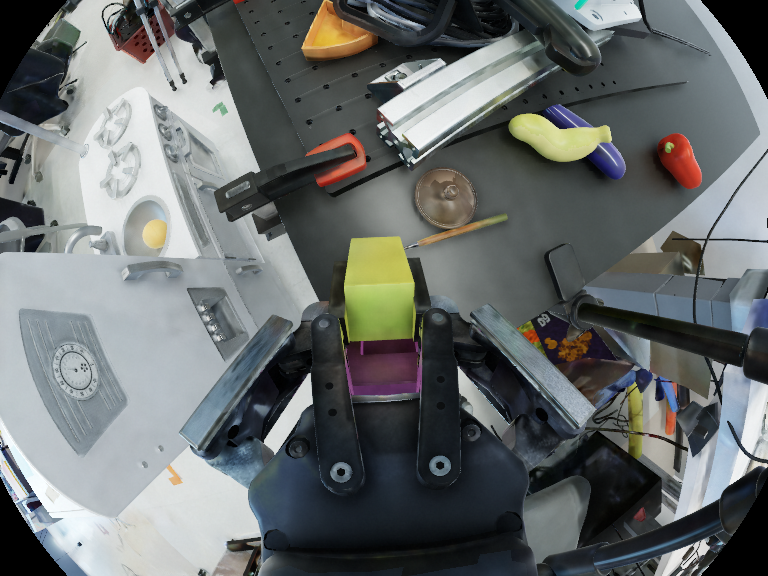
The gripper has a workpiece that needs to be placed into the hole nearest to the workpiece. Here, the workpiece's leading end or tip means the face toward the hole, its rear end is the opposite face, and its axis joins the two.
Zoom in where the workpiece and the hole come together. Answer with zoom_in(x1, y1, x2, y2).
zoom_in(320, 240, 470, 390)
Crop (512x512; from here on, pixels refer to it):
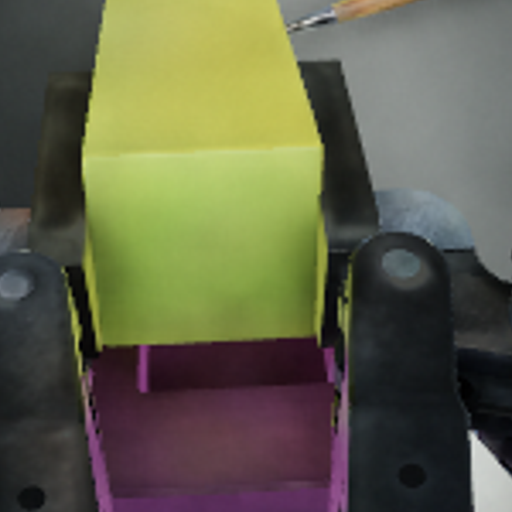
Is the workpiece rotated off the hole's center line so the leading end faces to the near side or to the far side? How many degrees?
Near side, 6.2 degrees
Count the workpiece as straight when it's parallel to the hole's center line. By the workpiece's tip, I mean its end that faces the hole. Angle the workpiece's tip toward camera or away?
away
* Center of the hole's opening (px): (232, 250)
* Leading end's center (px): (201, 226)
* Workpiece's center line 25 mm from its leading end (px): (196, 83)
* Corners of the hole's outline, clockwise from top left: (143, 150), (302, 143), (349, 381), (138, 392)
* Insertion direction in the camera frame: [0.02, 0.82, 0.57]
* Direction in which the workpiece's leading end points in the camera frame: [0.02, 0.88, 0.48]
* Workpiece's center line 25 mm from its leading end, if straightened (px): (195, 92)
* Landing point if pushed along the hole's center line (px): (202, 253)
